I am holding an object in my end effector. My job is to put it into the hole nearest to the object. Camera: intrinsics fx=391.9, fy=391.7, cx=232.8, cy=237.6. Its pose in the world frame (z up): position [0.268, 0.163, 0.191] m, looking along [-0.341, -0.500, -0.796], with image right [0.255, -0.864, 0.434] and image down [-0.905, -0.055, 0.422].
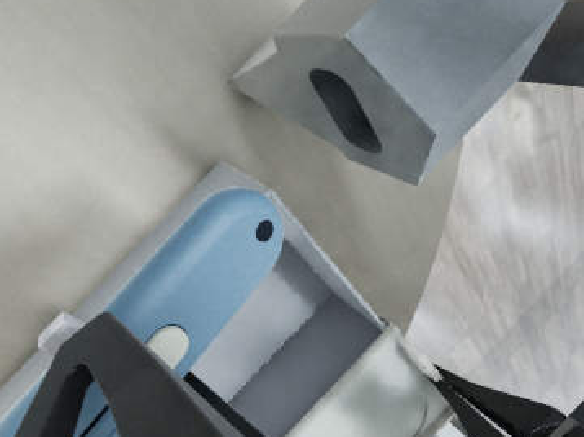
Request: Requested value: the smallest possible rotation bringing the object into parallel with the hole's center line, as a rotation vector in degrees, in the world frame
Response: [-7, -10, 6]
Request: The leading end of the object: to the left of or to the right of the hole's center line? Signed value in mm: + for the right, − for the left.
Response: +1
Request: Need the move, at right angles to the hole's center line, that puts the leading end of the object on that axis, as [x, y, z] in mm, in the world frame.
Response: [-3.4, -5.2, -10.2]
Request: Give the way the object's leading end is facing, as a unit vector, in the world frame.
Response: [0.76, -0.62, -0.21]
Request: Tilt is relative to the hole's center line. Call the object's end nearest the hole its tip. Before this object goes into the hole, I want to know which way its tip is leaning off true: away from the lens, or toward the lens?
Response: Away from the lens
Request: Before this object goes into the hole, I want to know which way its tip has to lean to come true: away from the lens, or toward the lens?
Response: Toward the lens
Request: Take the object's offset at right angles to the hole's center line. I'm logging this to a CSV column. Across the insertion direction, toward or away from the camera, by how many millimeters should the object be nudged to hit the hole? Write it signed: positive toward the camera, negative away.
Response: -12
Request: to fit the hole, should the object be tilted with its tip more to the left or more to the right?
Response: right
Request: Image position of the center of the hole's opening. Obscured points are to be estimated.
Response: [346, 113]
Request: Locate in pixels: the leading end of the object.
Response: [268, 202]
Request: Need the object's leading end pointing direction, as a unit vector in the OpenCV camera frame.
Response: [0.64, -0.74, 0.22]
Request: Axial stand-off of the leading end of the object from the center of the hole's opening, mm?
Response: 39 mm
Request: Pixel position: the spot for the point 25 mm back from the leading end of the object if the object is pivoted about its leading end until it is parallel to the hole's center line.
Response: [209, 263]
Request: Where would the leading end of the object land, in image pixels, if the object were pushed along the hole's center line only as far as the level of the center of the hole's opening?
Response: [360, 104]
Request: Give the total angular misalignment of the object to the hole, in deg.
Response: 13.4
